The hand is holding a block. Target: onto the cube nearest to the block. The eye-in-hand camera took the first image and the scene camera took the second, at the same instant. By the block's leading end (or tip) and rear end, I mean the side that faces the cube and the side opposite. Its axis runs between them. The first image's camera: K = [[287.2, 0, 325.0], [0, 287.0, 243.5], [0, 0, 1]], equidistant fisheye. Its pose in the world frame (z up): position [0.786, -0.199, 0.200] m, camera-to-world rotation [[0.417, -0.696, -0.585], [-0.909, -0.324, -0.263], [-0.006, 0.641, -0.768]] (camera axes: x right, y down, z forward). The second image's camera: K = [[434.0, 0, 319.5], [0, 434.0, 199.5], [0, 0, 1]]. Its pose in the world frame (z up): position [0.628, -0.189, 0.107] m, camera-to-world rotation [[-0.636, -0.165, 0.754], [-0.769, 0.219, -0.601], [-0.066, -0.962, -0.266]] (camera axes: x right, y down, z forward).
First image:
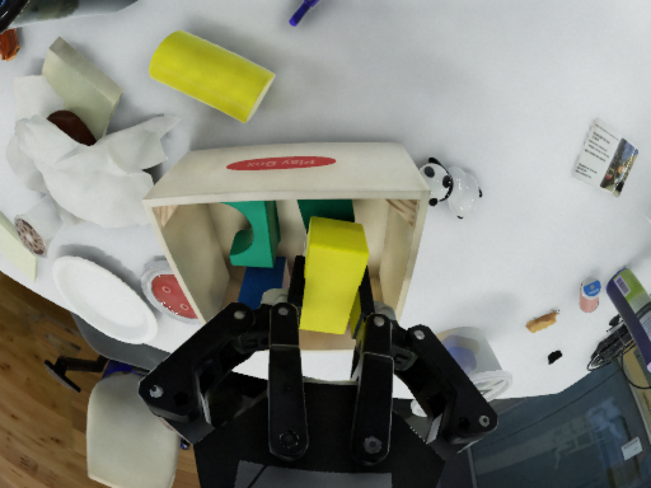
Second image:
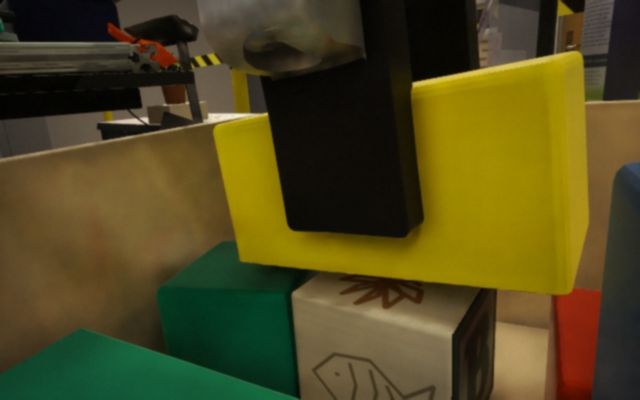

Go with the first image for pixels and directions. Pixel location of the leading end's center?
[328, 263]

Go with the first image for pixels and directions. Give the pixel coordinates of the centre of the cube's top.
[328, 255]

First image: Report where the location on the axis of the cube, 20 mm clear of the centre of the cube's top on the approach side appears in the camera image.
[328, 279]

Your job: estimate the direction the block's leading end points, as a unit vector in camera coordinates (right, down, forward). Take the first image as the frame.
[0.03, -0.54, 0.84]

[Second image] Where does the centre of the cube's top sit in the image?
[398, 275]

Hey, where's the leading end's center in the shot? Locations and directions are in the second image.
[400, 243]

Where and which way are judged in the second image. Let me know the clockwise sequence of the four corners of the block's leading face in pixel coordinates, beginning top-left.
[237, 262], [317, 217], [590, 221], [570, 299]

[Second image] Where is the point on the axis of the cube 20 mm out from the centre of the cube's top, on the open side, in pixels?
[396, 174]

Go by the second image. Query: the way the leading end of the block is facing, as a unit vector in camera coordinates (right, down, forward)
[0.18, 0.96, 0.23]

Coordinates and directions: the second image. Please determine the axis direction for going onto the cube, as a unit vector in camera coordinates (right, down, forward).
[0.07, 0.96, 0.27]

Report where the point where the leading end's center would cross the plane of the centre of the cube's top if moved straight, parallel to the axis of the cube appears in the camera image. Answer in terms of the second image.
[400, 275]

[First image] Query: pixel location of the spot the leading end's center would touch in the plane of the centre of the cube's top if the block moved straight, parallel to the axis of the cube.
[328, 255]

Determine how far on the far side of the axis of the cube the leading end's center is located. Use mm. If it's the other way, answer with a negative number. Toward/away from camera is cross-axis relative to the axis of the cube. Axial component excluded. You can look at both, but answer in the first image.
0.3

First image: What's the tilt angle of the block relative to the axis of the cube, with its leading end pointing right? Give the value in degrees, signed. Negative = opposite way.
1.2

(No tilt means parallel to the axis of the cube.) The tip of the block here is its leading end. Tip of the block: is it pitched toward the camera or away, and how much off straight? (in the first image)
Away, 6.8°

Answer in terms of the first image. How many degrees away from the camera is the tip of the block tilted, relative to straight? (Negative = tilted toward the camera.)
6.8°

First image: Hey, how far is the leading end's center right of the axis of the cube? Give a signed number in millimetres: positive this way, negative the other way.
0.2
